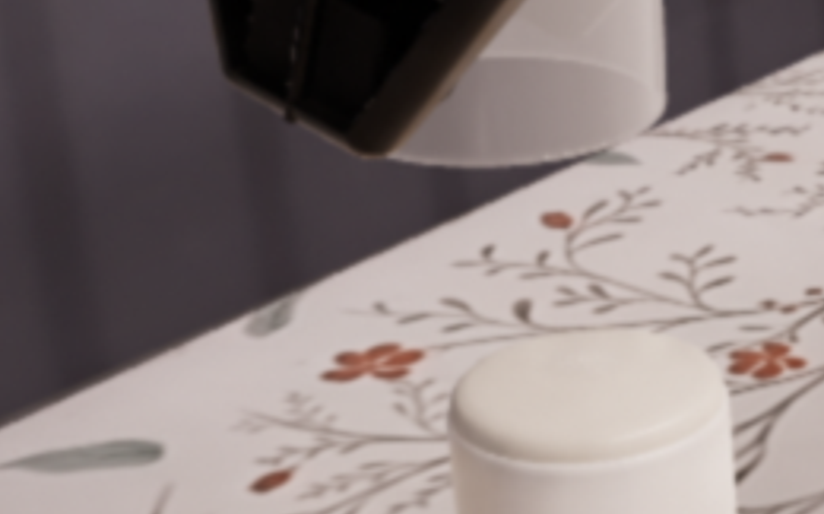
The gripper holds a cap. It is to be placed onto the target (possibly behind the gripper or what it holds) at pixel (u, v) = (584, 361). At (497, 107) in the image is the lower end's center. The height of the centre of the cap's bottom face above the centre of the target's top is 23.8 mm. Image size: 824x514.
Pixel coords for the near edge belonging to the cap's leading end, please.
(499, 167)
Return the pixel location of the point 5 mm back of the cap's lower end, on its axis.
(494, 45)
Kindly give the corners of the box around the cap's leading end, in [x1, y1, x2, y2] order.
[325, 54, 666, 167]
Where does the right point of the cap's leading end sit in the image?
(665, 100)
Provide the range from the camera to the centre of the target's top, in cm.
18.8 cm
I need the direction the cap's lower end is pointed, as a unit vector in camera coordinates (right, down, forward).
[-0.01, 0.94, 0.35]
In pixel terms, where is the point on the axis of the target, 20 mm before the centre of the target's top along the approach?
(565, 132)
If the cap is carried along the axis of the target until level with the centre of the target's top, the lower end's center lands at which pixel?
(523, 388)
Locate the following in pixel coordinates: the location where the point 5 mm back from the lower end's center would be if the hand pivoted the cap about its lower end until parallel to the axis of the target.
(491, 44)
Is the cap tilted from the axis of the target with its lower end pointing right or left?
left
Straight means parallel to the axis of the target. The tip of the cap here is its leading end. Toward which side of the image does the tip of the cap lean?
Left
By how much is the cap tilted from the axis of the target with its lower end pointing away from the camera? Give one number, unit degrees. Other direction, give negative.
+2
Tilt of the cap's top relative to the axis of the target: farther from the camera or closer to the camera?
closer
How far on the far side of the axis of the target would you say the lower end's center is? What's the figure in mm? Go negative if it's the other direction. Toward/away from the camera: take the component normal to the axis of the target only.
-4.1
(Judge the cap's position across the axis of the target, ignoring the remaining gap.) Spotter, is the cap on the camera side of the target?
Yes
